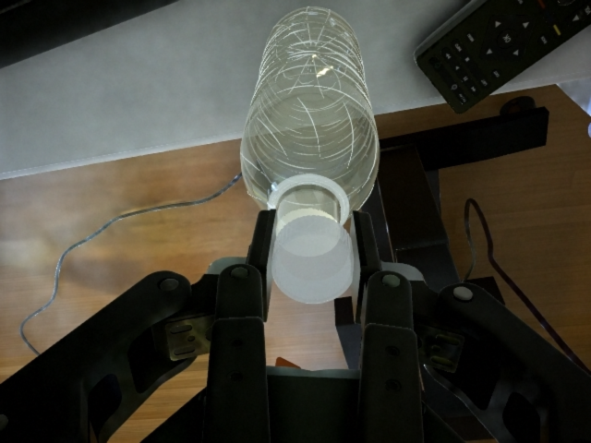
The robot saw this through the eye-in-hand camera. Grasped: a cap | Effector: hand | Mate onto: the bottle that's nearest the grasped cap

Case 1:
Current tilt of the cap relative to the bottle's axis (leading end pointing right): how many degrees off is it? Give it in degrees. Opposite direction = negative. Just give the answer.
0
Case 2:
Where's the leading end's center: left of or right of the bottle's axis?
Right
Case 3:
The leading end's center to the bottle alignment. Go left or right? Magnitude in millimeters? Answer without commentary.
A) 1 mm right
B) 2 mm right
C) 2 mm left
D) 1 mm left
C
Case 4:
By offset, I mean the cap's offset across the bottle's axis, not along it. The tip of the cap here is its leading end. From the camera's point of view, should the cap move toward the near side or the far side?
Toward the near side.
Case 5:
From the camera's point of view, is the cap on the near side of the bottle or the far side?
The far side.
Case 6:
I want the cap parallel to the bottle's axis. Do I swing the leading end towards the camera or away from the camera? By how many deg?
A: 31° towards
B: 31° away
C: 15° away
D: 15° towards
D
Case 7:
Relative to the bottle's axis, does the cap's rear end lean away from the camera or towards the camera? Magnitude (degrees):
Towards, 15°
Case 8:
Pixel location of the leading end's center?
[313, 251]
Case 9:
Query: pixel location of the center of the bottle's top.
[307, 233]
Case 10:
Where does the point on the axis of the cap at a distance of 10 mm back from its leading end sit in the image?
[313, 265]
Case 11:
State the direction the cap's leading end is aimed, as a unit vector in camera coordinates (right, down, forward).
[0.04, -0.42, 0.91]
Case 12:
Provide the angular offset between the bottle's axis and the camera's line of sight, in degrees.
42°
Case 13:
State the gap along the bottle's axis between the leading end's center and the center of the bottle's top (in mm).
5 mm
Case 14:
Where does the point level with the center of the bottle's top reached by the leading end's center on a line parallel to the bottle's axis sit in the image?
[313, 242]
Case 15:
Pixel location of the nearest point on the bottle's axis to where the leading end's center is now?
[307, 242]
